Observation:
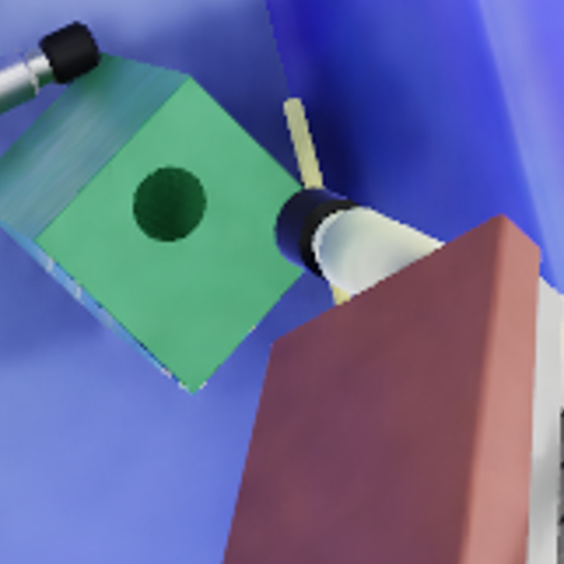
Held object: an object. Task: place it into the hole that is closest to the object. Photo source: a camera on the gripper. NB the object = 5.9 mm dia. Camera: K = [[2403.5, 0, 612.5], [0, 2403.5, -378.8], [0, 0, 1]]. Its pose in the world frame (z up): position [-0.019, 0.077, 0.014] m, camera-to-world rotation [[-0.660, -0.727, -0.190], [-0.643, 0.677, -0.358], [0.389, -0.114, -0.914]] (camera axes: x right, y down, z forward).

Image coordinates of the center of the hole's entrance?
(169, 204)

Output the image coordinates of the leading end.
(306, 224)

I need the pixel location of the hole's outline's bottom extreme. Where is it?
(168, 242)

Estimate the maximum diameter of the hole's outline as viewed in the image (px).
78

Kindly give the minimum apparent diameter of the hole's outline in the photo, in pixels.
71

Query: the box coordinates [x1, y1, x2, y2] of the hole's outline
[133, 166, 205, 241]

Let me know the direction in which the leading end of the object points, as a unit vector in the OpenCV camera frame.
[-0.54, 0.00, 0.84]

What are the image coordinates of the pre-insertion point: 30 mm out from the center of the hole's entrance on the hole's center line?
(248, 242)

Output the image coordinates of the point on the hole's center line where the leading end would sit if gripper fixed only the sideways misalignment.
(330, 282)

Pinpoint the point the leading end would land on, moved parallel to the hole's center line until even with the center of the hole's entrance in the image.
(150, 158)

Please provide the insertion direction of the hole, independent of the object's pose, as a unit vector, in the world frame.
[0.00, 0.00, -1.00]

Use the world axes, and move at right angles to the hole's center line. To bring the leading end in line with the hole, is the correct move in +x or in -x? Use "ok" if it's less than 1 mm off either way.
-x

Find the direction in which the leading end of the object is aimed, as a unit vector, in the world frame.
[0.20, 0.05, -0.98]

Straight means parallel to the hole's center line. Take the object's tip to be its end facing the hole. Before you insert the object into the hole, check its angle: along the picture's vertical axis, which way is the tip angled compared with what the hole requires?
Up

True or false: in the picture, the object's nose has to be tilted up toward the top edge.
False

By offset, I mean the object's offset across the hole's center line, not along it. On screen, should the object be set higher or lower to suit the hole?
lower

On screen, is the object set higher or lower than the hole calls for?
higher

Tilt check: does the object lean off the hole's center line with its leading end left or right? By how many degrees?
10.2 deg left

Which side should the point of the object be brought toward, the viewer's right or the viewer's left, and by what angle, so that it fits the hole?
The viewer's right, 10.2°
